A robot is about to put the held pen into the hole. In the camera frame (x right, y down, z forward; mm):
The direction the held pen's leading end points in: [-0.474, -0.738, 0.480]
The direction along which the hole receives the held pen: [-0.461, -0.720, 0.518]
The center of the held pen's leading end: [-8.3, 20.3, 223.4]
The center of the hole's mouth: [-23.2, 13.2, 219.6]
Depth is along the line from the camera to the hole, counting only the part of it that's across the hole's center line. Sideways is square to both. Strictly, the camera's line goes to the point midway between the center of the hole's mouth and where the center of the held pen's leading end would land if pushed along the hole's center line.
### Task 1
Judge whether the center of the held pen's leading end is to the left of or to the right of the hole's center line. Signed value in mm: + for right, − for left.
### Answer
+10
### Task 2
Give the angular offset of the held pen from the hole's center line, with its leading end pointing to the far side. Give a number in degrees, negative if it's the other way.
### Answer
-2
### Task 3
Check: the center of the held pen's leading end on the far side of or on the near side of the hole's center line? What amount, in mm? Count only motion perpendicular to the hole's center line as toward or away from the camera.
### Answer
far side, 9 mm
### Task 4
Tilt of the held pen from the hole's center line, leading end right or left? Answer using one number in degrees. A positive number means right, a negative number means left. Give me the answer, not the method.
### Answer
0
